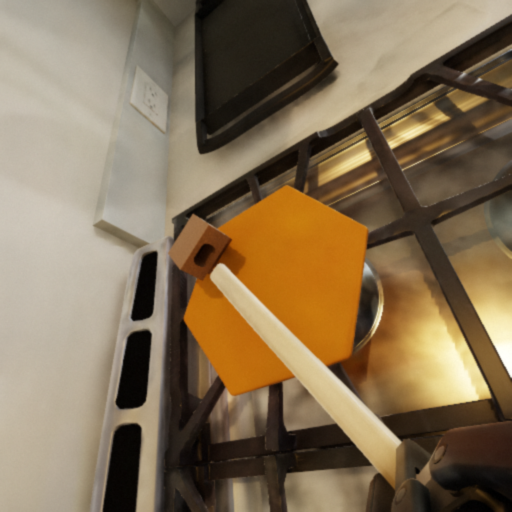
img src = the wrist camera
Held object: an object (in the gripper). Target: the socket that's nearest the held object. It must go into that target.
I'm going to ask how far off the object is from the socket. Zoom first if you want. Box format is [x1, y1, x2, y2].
[150, 200, 250, 300]
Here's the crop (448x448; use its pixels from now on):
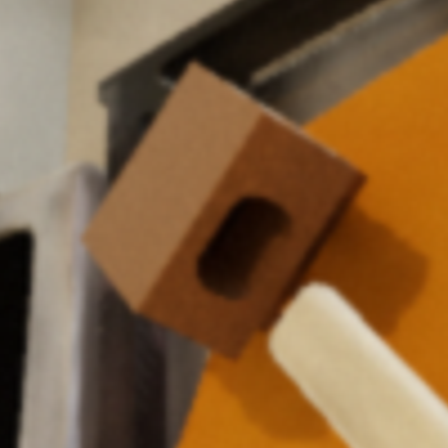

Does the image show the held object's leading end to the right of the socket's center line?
yes

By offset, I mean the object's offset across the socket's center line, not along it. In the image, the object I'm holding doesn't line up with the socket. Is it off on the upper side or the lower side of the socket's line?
lower

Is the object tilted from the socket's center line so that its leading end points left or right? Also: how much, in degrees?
7° left

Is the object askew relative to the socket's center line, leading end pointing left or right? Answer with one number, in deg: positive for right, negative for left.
-7

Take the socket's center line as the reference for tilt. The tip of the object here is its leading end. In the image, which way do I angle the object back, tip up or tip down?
Tip down

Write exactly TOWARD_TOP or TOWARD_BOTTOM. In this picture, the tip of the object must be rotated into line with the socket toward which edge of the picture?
TOWARD_BOTTOM
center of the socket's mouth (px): [245, 248]
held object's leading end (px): [296, 314]
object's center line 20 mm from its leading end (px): [353, 375]
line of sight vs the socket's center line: 26°
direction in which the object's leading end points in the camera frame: [-0.55, -0.46, 0.69]
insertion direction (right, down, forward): [-0.46, -0.31, 0.83]
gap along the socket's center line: 19.9 mm
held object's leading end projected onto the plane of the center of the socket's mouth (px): [257, 277]
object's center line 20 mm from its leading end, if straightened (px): [340, 358]
